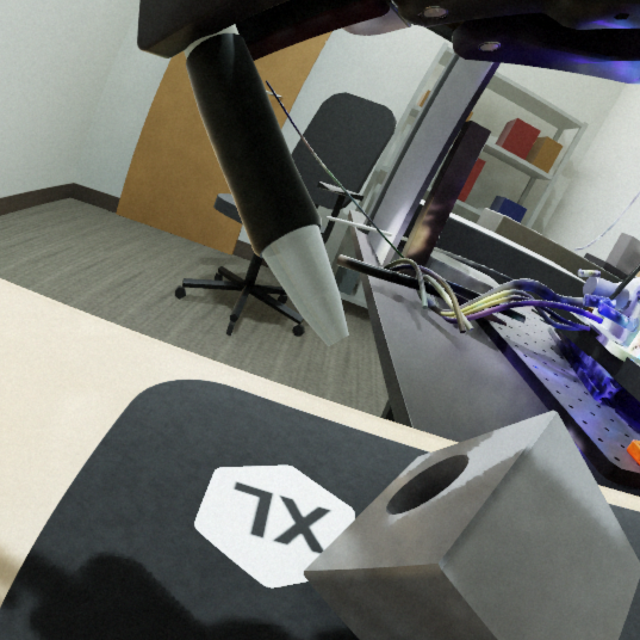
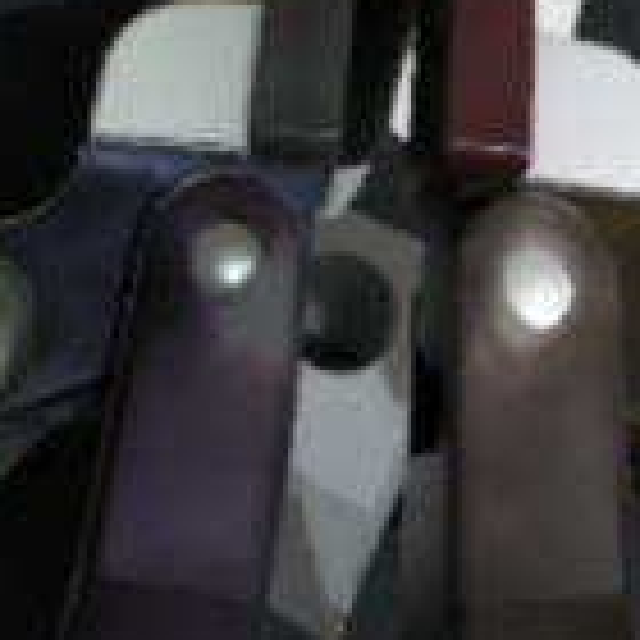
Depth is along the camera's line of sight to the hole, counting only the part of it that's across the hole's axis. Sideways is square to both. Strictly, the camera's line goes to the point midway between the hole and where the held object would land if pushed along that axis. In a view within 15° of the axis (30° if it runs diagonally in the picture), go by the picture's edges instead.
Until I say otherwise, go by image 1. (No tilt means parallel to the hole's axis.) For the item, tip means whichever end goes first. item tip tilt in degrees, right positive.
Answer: -4
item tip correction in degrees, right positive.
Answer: 4
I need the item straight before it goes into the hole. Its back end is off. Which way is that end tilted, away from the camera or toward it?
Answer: Toward the camera.
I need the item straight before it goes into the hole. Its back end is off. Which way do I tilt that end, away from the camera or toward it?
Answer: Away from the camera.
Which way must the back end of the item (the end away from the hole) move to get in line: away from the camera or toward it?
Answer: Away from the camera
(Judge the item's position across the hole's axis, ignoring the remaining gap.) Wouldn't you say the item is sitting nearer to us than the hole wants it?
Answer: Yes
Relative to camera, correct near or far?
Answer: Far
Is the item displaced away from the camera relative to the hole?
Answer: No
